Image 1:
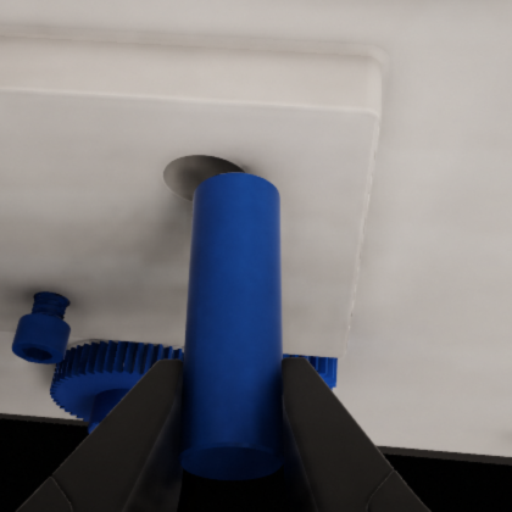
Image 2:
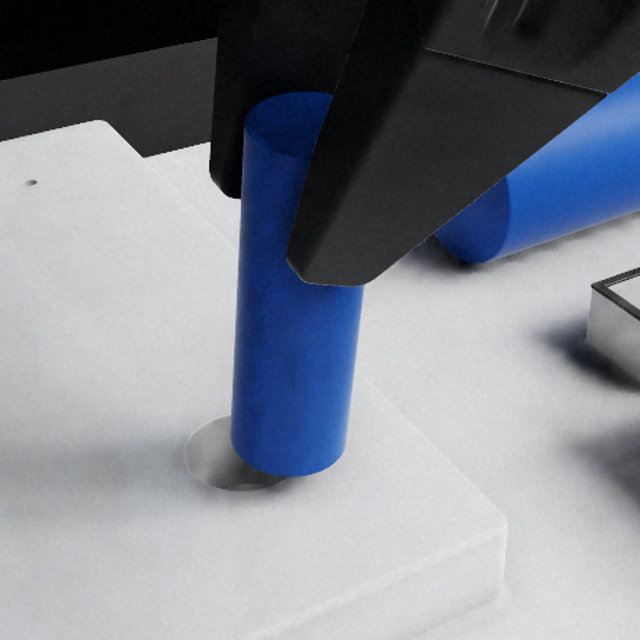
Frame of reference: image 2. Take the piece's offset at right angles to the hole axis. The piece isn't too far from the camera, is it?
No, it isn't.
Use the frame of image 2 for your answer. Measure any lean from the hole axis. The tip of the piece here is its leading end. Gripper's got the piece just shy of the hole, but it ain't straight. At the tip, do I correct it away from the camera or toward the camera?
Toward
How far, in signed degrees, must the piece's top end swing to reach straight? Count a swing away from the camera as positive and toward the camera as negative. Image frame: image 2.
+4°
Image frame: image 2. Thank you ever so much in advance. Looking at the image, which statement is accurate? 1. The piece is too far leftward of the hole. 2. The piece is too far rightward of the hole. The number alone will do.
2
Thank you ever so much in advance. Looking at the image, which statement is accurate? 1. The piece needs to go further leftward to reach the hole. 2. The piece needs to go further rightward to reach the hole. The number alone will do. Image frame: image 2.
1
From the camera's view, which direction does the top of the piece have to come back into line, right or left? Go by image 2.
Left
